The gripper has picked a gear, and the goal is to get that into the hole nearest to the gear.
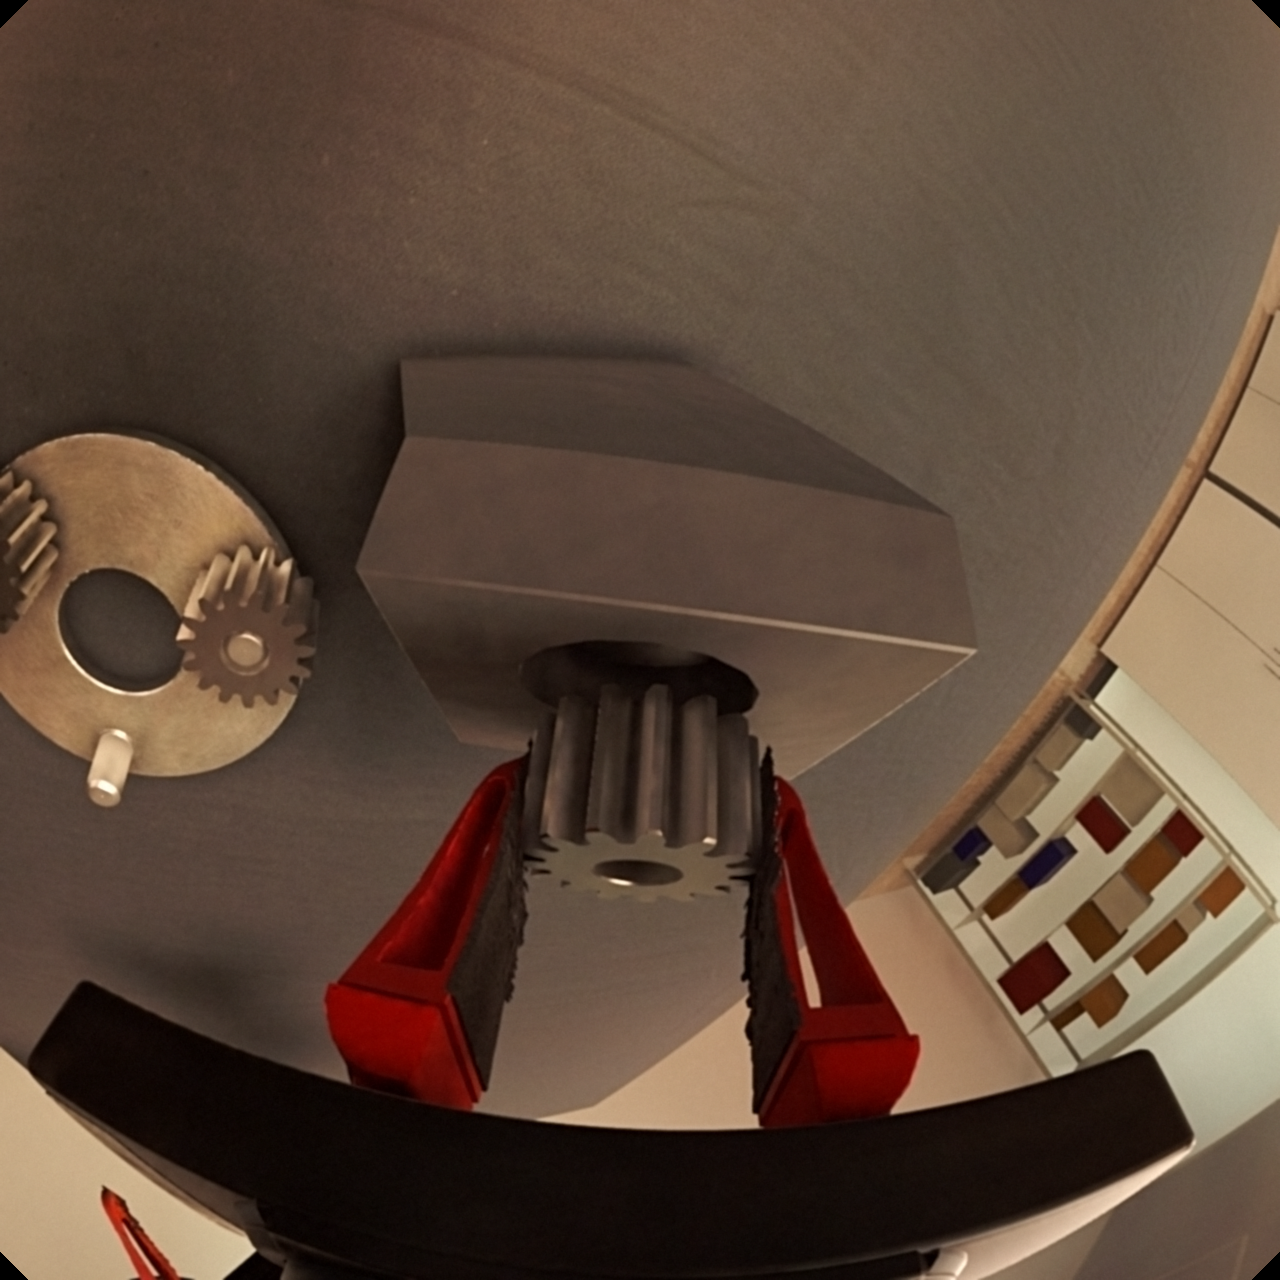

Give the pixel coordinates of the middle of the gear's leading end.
[645, 744]
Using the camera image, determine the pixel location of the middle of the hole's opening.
[637, 692]
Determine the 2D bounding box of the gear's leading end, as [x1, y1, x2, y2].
[535, 682, 757, 790]
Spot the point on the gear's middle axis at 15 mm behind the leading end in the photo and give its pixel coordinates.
[640, 817]
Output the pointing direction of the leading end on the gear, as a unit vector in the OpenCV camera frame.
[0.06, -0.78, 0.62]
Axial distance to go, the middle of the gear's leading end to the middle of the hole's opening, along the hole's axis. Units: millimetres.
9 mm
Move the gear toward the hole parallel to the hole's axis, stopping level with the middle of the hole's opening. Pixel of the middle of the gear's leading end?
[649, 699]
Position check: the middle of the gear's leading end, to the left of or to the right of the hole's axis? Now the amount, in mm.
Right, 3 mm
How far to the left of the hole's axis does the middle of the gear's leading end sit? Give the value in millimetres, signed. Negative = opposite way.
-3
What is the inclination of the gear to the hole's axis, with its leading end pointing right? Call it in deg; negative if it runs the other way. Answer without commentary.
-1
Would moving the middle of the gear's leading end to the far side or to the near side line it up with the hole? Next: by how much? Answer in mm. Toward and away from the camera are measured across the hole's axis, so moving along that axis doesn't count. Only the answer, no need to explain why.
Near side, 3 mm
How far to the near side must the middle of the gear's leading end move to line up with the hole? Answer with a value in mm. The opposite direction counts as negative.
3
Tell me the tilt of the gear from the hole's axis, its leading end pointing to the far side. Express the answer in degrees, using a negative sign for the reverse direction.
13
